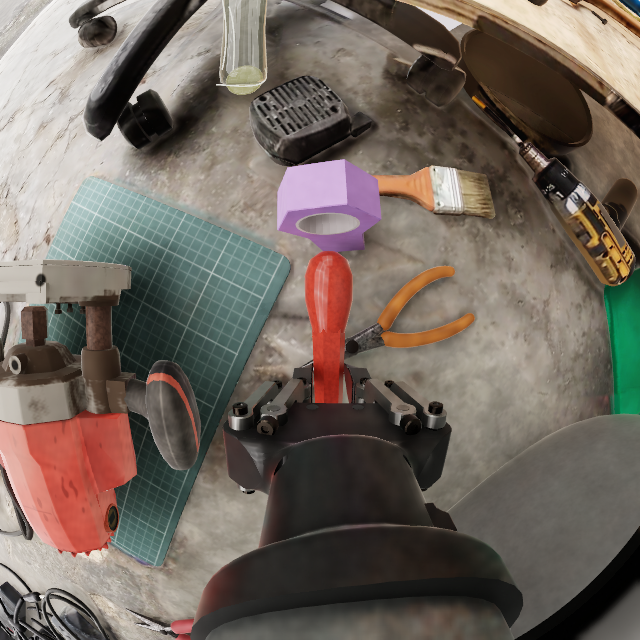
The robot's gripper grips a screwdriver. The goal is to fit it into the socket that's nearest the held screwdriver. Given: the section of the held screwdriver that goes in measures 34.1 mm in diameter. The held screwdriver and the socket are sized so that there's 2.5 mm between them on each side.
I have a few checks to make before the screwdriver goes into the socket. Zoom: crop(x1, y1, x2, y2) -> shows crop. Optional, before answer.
crop(190, 120, 450, 380)
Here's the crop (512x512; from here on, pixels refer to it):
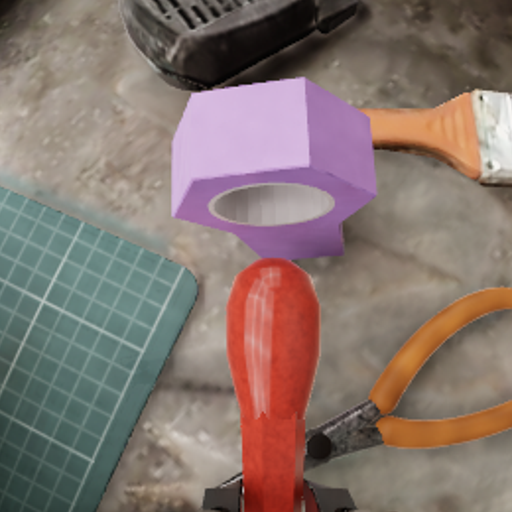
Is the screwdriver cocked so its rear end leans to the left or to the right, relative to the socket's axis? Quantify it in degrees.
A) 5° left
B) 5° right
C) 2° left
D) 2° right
C
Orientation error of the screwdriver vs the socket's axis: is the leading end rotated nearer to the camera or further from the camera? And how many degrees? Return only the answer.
Nearer, 1°
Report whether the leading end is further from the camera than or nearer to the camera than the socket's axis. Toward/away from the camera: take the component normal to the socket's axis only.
Further
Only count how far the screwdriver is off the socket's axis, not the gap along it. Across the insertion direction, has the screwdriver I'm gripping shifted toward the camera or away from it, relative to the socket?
It has shifted away from the camera.
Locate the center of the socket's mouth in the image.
[271, 206]
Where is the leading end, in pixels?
[272, 262]
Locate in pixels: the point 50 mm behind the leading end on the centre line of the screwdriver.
[273, 397]
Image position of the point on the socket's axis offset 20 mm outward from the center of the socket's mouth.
[273, 262]
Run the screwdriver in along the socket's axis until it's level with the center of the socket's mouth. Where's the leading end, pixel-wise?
[271, 227]
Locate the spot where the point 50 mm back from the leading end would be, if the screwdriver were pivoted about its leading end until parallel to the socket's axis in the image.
[277, 397]
